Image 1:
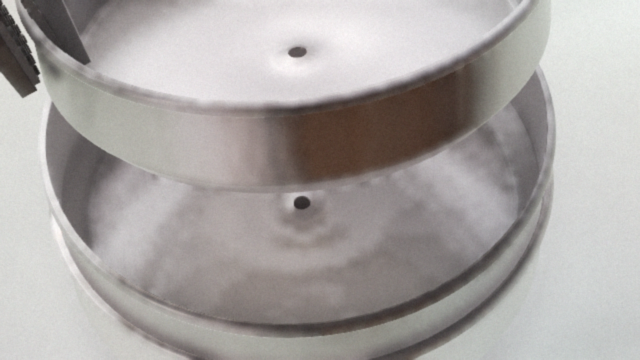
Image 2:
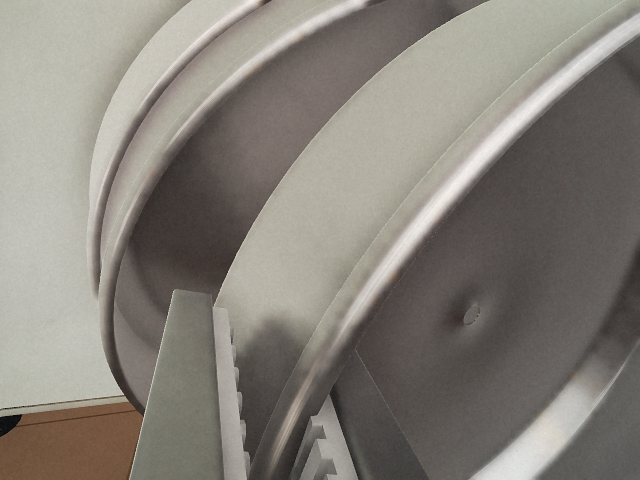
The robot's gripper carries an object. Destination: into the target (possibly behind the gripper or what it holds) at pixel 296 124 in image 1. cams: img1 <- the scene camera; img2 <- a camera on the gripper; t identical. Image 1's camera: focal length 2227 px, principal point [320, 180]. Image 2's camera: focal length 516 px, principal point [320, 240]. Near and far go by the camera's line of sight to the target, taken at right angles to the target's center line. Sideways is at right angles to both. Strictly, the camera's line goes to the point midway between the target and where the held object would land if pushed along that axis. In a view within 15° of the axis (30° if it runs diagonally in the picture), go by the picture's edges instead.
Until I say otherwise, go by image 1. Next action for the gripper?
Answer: Tilt the object's back end 2 degrees right and 11 degrees closer to the camera, pivoting on its leading end. Shift the object 2.1 mm left and 6.8 mm closer to the camera. Then push it straight in.
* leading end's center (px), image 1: [297, 57]
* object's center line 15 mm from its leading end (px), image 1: [293, 15]
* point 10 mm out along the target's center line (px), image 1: [294, 101]
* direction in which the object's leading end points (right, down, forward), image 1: [0.09, 0.78, 0.62]
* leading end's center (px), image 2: [466, 311]
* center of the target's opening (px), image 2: [398, 276]
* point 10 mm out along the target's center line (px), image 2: [418, 299]
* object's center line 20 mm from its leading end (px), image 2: [531, 358]
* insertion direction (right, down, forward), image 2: [-0.43, -0.57, 0.70]
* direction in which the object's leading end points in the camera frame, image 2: [-0.50, -0.41, 0.76]
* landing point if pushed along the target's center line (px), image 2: [418, 259]
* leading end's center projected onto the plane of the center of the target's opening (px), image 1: [301, 107]
